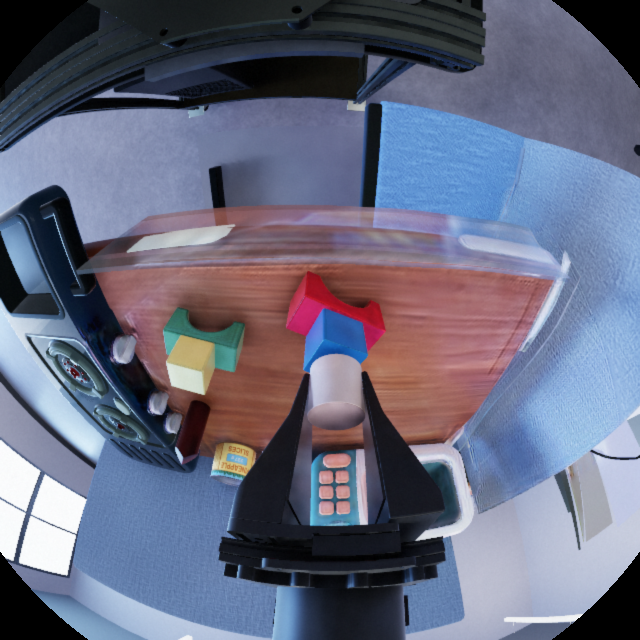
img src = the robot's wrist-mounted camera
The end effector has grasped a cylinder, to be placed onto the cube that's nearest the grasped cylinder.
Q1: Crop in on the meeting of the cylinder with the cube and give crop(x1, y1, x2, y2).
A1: crop(230, 300, 390, 460)
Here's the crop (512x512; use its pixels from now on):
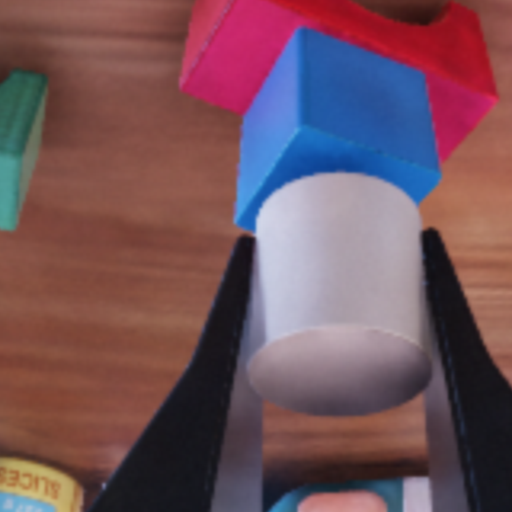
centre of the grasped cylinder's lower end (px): (338, 226)
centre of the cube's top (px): (336, 202)
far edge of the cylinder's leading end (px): (340, 275)
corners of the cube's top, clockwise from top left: (300, 123), (446, 175), (365, 267), (231, 226)
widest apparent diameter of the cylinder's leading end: 164 px
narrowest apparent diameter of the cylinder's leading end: 104 px
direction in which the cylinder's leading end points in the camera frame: [0.03, -0.64, 0.77]
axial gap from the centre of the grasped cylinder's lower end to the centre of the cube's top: 8.5 mm
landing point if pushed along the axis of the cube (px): (337, 190)
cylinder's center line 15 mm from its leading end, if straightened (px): (340, 297)
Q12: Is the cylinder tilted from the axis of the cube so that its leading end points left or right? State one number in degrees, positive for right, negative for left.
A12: 1
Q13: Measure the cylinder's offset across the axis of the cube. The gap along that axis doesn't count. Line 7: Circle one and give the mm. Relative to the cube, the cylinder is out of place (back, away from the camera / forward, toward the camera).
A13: Forward, toward the camera, 3.2 mm
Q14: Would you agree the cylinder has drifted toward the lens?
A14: Yes
